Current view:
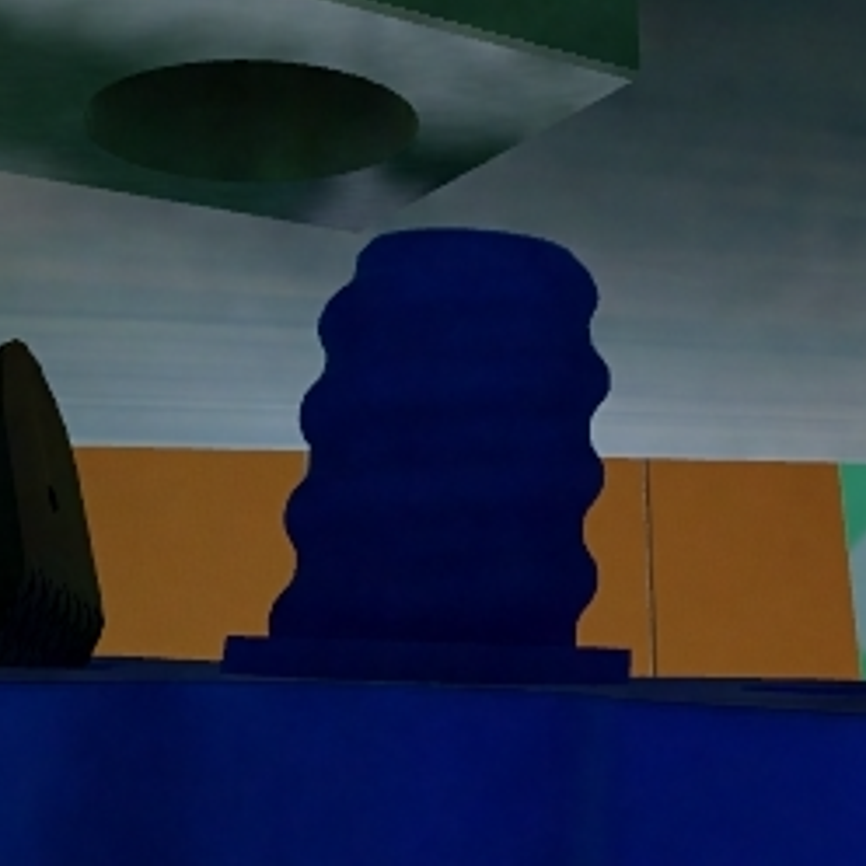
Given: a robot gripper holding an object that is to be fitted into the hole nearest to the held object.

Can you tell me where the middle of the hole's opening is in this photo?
[254, 126]
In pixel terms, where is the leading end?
[476, 251]
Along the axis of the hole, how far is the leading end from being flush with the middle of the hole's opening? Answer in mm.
5.4 mm
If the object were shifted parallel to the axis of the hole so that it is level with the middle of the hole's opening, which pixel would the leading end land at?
[477, 182]
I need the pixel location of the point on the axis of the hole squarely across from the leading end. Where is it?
[246, 201]
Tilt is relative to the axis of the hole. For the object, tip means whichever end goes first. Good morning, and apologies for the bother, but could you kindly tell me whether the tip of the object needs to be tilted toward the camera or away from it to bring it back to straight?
Away
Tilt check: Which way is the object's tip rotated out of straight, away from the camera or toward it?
The tip is rotated 6° toward the camera.
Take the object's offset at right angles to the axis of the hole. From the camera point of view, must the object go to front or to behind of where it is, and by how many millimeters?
To front, 11.5 mm
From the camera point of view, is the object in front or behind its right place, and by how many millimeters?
Behind, 11.5 mm
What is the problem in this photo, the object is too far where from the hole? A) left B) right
B
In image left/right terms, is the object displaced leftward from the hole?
No
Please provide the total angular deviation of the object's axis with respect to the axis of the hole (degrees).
8
